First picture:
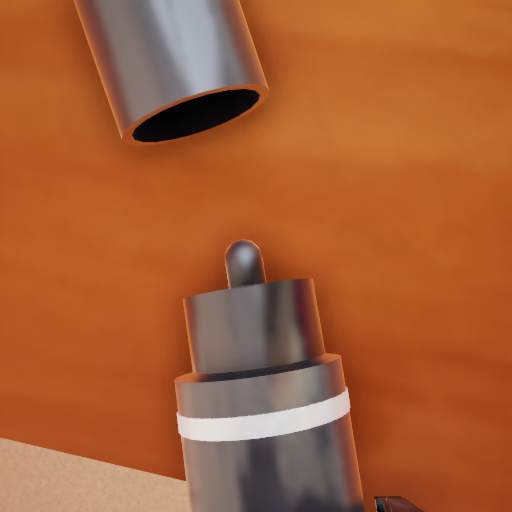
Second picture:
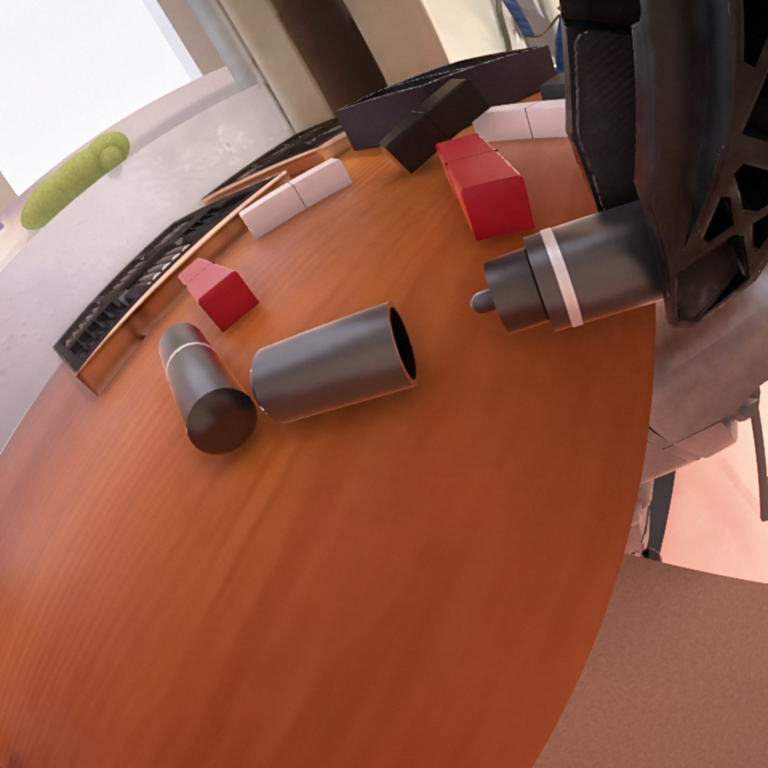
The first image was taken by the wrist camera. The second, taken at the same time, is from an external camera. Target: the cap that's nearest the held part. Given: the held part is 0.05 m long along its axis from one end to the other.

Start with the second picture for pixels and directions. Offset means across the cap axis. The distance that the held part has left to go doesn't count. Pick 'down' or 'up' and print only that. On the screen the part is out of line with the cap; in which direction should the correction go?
down
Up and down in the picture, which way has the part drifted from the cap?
Up
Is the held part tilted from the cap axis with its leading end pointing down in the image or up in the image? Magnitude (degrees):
down, 1°
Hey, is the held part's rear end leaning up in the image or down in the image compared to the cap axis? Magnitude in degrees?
up, 1°
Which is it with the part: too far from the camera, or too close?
Too close to the camera, 2 mm.
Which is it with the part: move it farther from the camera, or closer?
Move it farther from the camera, 2 mm.
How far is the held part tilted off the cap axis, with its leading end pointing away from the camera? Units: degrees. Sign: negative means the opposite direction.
14
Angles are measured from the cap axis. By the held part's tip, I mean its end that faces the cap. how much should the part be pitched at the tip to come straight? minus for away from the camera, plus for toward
+14°
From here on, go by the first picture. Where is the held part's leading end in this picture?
[240, 239]
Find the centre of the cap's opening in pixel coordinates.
[196, 117]
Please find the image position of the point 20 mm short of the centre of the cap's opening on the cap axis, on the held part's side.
[244, 255]
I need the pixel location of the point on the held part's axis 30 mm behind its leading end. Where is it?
[273, 478]
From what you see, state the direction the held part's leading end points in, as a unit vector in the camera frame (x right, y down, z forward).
[-0.14, -0.98, 0.12]
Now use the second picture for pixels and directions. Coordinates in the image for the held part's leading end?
[471, 307]
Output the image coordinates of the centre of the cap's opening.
[403, 343]
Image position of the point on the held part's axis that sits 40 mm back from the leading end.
[641, 252]
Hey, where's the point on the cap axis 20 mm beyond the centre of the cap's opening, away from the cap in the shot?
[485, 318]
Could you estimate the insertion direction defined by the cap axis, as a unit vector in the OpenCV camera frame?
[-0.92, 0.27, 0.27]
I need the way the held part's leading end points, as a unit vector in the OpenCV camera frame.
[-0.83, 0.24, 0.50]
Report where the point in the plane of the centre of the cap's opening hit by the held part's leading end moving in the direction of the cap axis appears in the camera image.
[397, 330]
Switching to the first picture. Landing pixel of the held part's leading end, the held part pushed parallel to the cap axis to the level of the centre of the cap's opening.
[196, 109]
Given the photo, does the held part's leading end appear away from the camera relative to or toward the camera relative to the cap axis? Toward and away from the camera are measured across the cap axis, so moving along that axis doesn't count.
toward
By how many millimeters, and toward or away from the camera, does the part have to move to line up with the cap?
4 mm away from the camera.
